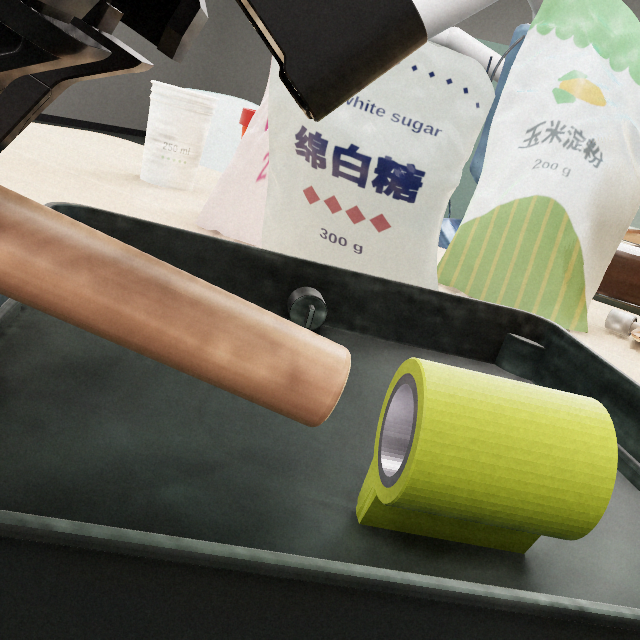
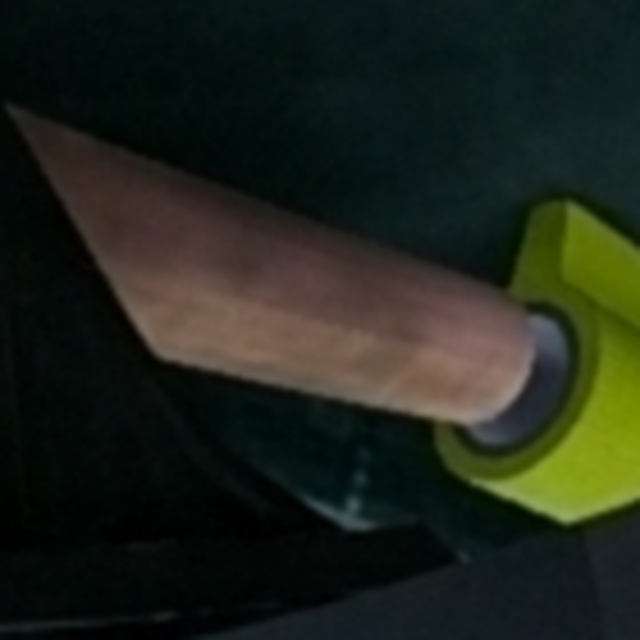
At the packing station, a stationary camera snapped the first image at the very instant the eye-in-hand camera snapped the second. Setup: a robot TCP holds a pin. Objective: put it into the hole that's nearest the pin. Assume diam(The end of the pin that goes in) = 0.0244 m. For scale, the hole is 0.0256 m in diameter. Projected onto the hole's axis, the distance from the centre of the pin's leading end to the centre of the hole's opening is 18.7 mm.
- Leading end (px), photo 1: [333, 389]
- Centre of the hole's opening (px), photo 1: [396, 429]
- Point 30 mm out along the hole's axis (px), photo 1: [290, 407]
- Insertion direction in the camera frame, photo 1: [0.96, 0.22, 0.16]
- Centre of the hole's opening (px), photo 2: [512, 378]
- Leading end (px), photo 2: [482, 356]
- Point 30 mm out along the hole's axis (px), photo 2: [412, 324]
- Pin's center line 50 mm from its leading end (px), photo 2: [290, 301]
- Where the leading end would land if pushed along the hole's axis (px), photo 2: [542, 388]
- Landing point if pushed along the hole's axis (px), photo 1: [397, 403]
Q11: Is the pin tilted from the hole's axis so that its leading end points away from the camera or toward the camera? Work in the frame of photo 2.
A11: Away
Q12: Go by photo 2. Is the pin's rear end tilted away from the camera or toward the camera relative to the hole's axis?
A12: Toward
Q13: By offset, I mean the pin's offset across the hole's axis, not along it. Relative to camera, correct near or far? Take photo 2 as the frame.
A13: Far
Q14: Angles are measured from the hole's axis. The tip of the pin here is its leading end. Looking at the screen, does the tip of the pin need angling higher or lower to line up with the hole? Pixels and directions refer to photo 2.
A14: Lower
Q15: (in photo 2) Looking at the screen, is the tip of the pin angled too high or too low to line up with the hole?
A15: Too high
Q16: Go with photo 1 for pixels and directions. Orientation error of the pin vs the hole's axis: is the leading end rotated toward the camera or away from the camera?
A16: Away
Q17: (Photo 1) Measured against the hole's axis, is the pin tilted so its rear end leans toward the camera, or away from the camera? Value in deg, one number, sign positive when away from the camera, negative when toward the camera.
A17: -3
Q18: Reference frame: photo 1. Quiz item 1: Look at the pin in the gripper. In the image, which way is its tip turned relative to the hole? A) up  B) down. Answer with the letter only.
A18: B
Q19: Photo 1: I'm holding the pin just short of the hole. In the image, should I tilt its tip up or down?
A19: Up
